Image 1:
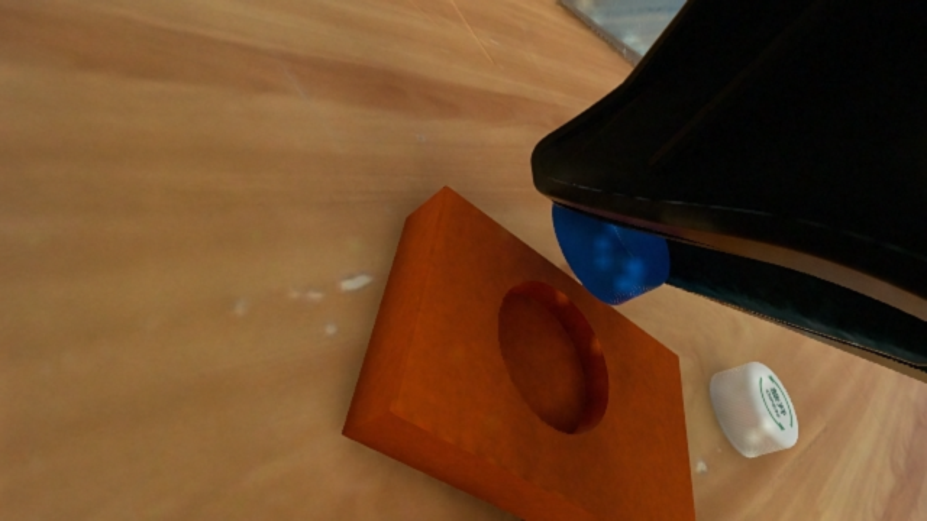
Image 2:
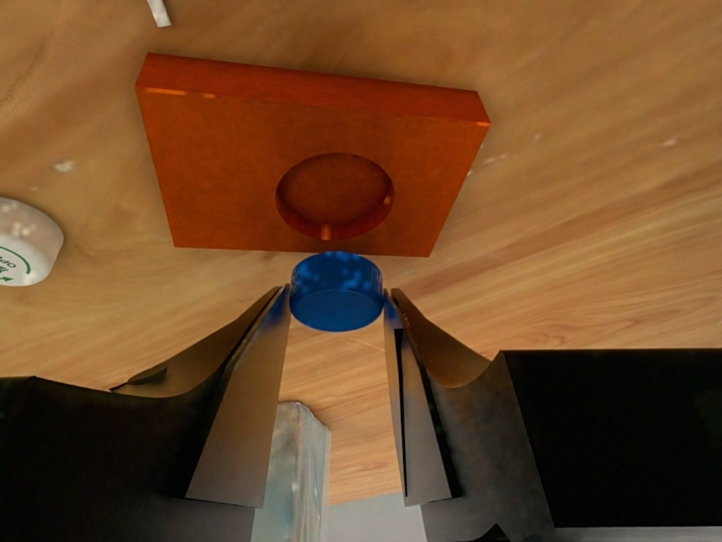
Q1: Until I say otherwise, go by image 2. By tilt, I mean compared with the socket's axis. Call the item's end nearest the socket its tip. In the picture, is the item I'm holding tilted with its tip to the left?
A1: No
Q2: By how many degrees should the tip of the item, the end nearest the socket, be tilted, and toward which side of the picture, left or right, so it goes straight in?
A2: 4° to the left
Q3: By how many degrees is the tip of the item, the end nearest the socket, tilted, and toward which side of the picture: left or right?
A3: 4° to the right
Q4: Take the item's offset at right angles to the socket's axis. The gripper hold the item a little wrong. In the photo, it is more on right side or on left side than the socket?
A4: Left side
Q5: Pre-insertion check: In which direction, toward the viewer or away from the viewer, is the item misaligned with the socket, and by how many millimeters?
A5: Away from the viewer, 24.0 mm
